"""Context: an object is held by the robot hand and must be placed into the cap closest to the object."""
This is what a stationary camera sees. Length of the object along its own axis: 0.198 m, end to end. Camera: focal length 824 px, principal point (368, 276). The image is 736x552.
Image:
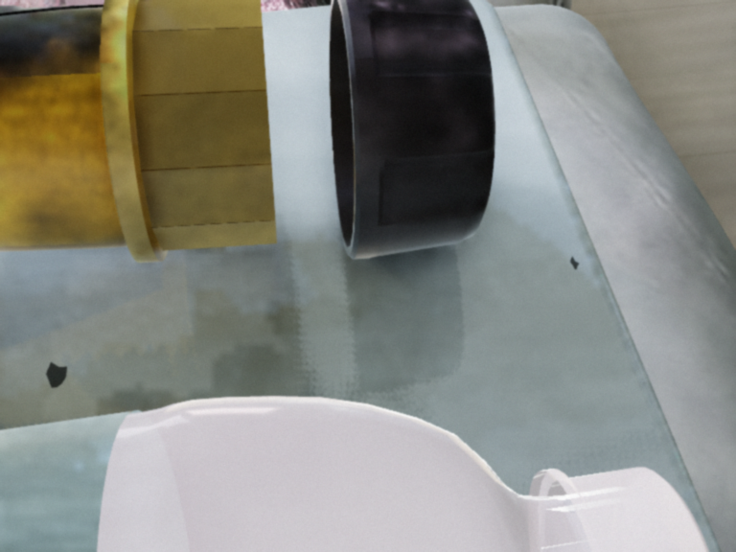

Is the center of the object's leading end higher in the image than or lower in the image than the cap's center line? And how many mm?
Higher, 1.3 mm
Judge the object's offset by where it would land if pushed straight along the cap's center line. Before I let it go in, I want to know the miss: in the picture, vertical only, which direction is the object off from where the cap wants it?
Up
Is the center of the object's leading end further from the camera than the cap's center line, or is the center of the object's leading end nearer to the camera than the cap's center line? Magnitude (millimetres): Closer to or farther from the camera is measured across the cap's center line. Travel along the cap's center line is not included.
Unclear from this view: probably between 8.0 mm nearer and 2.0 mm further. I'd look again from closer, or from another side.
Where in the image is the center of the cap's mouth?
(340, 126)
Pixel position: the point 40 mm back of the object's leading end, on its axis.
(51, 133)
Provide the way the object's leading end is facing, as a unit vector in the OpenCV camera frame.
[0.99, -0.07, 0.11]
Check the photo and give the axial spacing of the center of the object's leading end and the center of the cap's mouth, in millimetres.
13.8 mm
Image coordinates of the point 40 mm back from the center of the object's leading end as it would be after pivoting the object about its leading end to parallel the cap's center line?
(51, 133)
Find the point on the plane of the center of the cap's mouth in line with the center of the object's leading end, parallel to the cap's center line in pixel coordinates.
(341, 119)
